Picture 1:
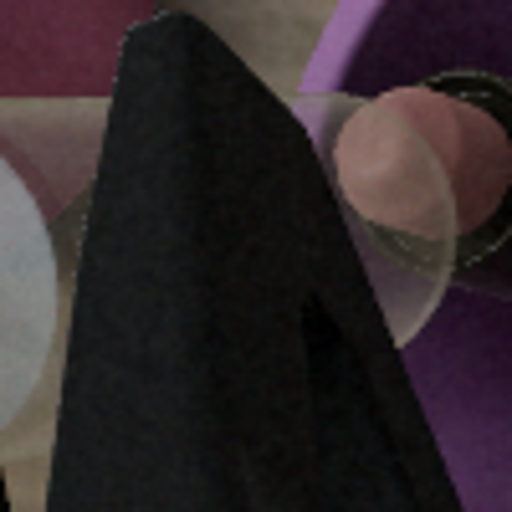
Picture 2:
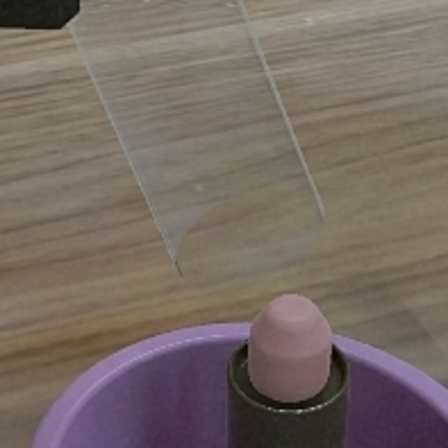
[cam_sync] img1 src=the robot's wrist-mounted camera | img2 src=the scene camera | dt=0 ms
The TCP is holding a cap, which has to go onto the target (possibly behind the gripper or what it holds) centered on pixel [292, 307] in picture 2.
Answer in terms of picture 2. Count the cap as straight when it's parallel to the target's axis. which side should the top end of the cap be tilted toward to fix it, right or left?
right

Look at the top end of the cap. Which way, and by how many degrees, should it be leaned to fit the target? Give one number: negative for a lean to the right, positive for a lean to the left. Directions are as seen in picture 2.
-20.4°

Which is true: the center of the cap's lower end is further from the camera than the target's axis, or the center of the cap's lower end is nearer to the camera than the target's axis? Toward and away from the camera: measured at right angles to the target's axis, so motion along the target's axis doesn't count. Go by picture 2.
further

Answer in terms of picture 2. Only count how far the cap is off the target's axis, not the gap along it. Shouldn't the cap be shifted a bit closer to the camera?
Yes

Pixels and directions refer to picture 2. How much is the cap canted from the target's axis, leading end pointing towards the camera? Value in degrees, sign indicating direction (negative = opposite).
0.0
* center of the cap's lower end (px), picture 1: [313, 235]
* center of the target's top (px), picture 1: [368, 143]
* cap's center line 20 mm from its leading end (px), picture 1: [202, 250]
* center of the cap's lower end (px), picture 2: [248, 235]
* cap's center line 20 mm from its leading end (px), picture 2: [191, 103]
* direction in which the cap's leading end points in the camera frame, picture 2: [0.41, 0.82, 0.41]
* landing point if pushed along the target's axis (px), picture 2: [247, 277]
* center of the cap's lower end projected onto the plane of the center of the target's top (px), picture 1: [368, 253]

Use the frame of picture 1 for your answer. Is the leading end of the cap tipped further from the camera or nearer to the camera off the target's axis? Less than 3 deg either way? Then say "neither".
further

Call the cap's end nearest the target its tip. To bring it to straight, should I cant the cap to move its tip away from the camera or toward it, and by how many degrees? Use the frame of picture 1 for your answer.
Tip toward the camera, 18.9°

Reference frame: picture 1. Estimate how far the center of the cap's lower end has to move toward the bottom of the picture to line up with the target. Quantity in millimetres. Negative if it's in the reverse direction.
-7

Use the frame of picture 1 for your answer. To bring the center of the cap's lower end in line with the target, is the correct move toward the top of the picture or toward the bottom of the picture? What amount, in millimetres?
up, 7 mm
